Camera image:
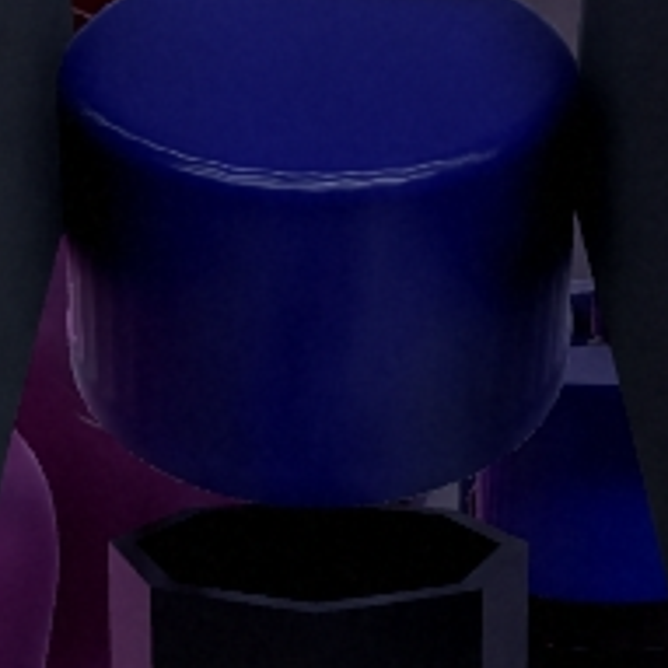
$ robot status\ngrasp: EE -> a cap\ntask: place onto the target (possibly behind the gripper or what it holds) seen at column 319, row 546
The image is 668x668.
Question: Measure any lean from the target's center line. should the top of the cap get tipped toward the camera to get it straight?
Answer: no

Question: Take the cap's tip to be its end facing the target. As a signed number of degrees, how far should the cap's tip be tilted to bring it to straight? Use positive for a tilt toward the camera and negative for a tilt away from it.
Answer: +31°

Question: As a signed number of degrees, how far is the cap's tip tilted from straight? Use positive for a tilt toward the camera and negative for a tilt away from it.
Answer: -31°

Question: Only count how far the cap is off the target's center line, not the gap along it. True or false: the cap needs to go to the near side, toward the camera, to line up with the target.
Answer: True
